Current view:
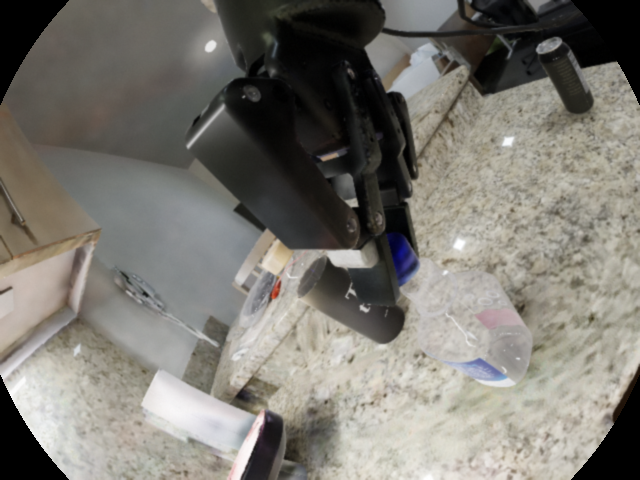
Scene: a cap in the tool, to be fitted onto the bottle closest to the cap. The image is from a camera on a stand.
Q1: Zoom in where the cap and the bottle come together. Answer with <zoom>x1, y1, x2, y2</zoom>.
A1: <zoom>360, 230, 480, 350</zoom>
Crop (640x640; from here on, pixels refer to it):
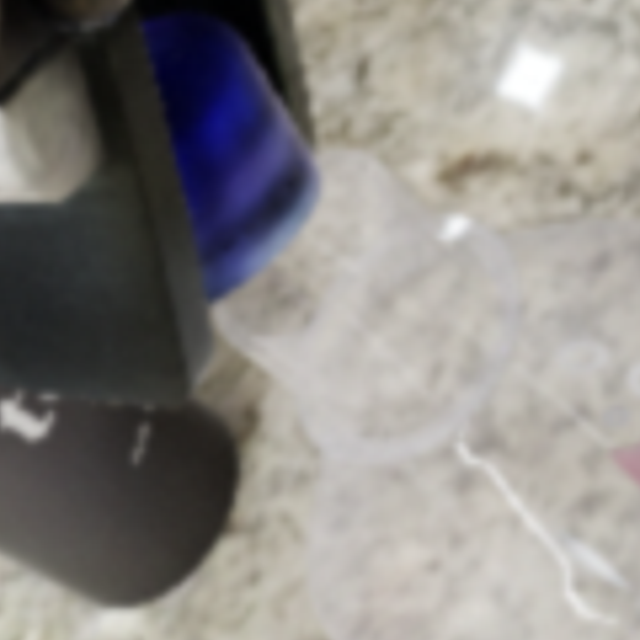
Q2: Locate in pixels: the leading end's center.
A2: [190, 244]
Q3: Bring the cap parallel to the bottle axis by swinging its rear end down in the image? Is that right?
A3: yes
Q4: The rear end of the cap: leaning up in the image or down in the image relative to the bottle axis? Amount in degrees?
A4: up, 19°
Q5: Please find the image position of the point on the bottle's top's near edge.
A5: [361, 294]
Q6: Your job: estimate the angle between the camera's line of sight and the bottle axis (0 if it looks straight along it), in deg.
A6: 52°
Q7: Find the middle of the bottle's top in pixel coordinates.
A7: [299, 248]
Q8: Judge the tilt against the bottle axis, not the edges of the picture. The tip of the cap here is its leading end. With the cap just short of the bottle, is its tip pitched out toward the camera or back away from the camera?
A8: Out toward the camera
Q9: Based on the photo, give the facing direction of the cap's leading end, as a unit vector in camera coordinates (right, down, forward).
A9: [0.55, 0.83, 0.10]
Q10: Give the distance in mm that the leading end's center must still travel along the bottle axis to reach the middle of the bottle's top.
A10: 13 mm
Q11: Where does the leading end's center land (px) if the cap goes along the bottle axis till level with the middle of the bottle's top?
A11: [266, 303]
